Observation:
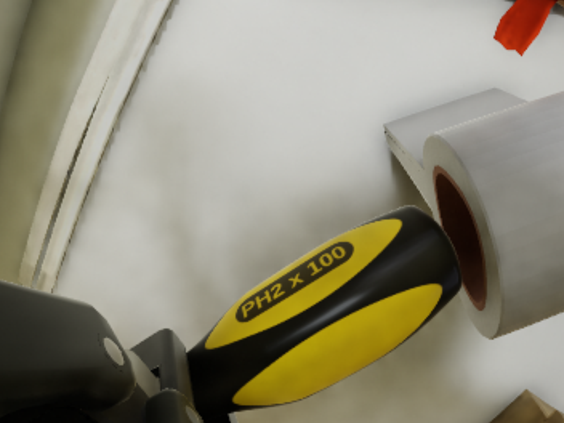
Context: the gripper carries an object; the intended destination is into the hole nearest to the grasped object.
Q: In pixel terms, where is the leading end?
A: (442, 241)
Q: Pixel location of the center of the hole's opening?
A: (459, 237)
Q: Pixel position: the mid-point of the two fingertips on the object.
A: (169, 389)
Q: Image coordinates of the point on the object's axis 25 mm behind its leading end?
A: (353, 299)
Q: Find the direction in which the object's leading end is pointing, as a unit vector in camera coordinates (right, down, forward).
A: [0.81, -0.52, -0.25]
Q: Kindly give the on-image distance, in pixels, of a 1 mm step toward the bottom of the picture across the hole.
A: 4.1
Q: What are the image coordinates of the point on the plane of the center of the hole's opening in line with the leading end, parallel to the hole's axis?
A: (466, 233)
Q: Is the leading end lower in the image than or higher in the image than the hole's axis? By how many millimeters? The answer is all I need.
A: 0.4 mm higher
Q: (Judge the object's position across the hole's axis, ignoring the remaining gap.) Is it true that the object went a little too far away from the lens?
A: No
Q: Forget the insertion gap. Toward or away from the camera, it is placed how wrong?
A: Too much toward the camera
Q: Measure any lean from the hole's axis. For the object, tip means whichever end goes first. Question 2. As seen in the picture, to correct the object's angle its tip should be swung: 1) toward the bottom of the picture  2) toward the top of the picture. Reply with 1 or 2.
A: 1
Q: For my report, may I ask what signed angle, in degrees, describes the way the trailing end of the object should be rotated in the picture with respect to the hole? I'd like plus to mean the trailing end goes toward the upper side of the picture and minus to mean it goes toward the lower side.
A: +15°
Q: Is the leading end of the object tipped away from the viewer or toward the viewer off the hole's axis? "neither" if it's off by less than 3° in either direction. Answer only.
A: away
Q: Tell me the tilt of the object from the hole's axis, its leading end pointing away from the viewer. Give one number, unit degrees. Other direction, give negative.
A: 5
